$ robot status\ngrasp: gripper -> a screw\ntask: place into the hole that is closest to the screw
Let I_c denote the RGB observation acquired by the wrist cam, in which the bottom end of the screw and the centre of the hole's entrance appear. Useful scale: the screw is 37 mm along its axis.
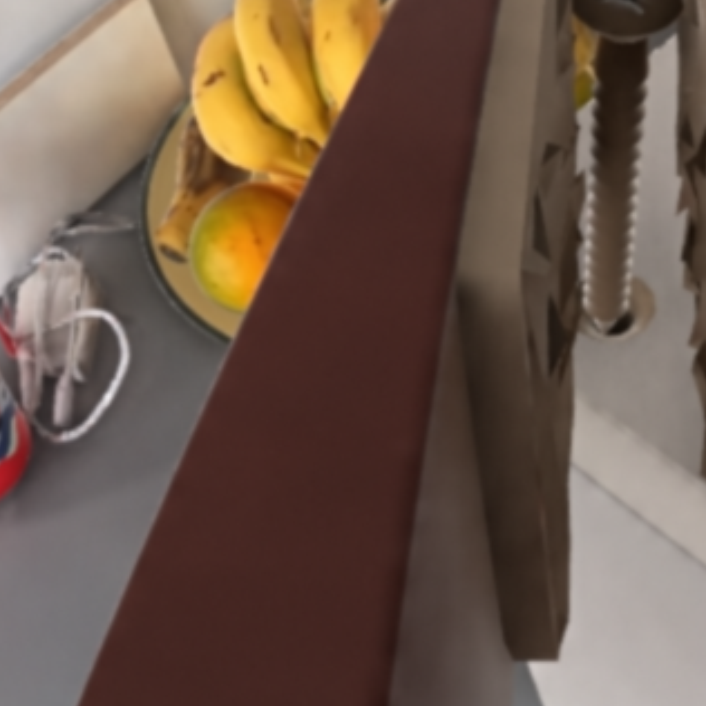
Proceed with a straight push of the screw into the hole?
No. Tilt the screw's tail end 5° to the left, pivoting on its bottom. Shift the screw 1 mm to the right and 5 mm further from the camera. Then slide it straight in.
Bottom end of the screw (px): (603, 337)
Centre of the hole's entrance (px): (612, 306)
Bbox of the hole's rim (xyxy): [575, 276, 649, 336]
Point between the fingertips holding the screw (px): (624, 28)
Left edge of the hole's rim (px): (574, 308)
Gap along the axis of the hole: 3 mm
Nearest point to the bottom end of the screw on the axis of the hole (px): (610, 287)
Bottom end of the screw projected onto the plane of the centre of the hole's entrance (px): (605, 355)
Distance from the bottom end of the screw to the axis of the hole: 5 mm
